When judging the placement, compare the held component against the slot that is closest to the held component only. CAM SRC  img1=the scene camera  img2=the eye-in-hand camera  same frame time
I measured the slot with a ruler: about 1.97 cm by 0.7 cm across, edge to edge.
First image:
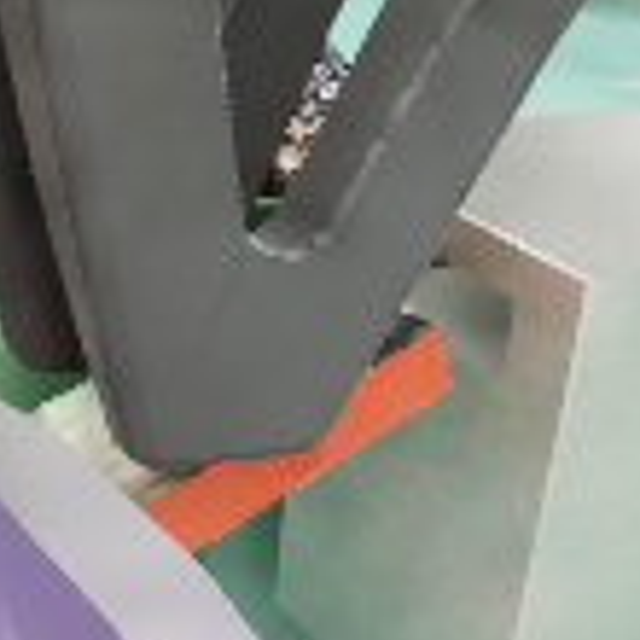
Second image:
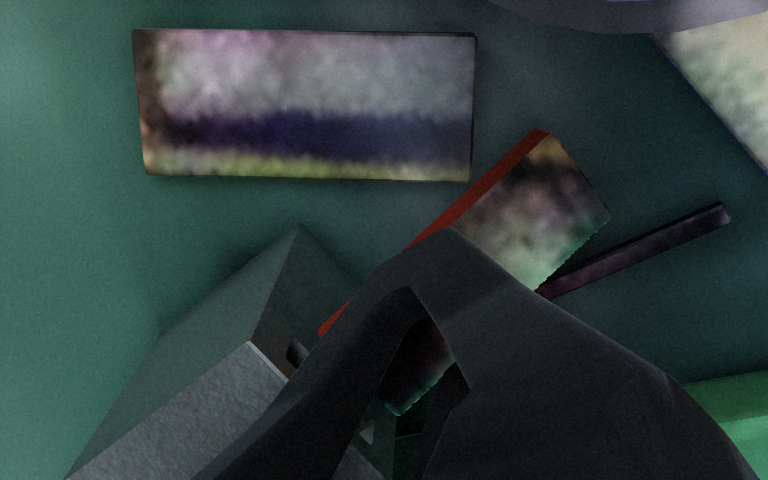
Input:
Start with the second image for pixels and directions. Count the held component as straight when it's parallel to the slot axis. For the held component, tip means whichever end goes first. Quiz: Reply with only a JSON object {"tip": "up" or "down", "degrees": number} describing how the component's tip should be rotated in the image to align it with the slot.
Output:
{"tip": "up", "degrees": 7.5}
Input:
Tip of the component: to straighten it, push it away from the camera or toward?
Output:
Away
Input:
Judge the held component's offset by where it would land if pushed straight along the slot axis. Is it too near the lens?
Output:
No
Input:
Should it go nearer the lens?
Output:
Yes
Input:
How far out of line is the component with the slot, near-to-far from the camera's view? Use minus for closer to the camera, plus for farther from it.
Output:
+3.3 mm
